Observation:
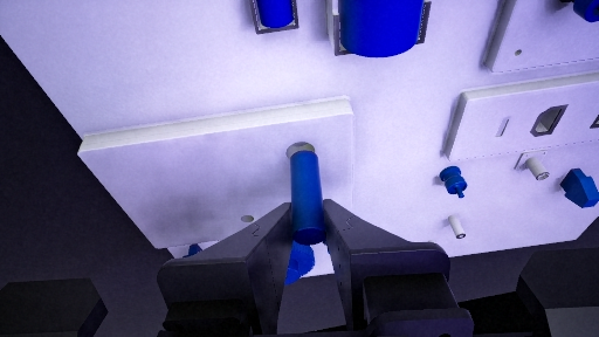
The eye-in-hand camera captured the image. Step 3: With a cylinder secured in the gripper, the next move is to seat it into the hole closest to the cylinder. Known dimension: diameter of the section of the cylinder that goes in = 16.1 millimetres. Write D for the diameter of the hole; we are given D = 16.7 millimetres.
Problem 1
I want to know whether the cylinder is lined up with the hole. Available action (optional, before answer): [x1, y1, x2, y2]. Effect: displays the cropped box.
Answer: [230, 90, 410, 270]
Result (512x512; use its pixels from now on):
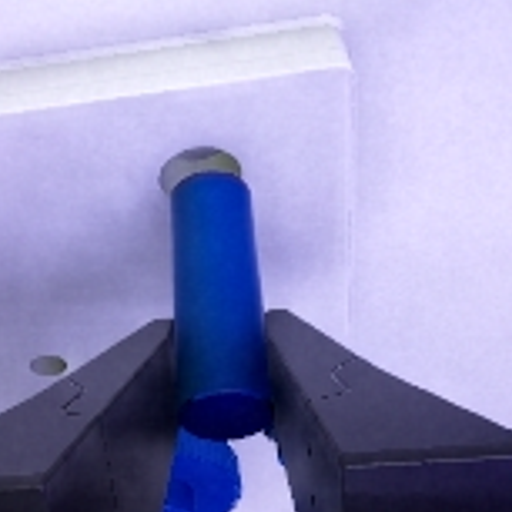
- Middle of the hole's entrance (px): (200, 178)
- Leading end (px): (210, 197)
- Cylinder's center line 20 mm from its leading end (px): (215, 277)
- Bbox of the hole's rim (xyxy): [159, 147, 241, 206]
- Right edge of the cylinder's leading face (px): (251, 193)
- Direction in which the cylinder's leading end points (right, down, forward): [-0.04, -0.74, 0.67]
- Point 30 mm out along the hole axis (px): (216, 293)
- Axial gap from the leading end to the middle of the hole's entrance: 7.9 mm
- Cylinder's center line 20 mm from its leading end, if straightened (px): (222, 276)
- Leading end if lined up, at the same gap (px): (204, 206)
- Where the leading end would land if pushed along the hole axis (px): (206, 169)
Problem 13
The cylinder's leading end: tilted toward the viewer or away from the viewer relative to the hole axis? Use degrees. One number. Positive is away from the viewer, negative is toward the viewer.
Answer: 0
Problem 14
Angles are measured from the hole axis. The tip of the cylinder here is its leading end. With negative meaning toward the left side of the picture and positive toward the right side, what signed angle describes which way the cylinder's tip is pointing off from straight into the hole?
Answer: +3°
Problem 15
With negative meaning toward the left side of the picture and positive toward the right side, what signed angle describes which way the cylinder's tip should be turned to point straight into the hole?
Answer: -3°
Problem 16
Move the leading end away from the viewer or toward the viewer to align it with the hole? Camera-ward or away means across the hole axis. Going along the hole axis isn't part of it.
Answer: Away
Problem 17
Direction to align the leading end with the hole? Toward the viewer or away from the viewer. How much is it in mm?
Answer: 2.1 mm away
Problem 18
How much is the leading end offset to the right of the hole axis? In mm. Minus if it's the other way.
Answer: 1.4
